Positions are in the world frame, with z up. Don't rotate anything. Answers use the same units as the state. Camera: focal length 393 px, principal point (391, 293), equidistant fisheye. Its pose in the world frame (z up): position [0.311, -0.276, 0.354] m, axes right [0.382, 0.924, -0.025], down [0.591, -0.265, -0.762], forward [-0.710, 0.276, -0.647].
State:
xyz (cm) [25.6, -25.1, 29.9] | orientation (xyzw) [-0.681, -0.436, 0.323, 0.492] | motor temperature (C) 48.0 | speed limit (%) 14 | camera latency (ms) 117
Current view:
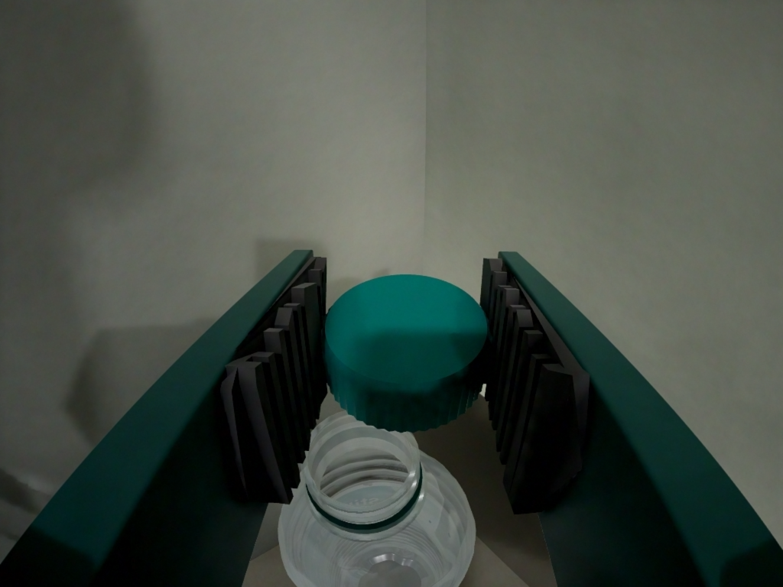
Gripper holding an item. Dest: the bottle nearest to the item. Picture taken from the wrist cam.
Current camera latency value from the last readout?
117 ms
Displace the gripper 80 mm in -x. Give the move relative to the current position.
[-8.0, 0.0, 0.0]
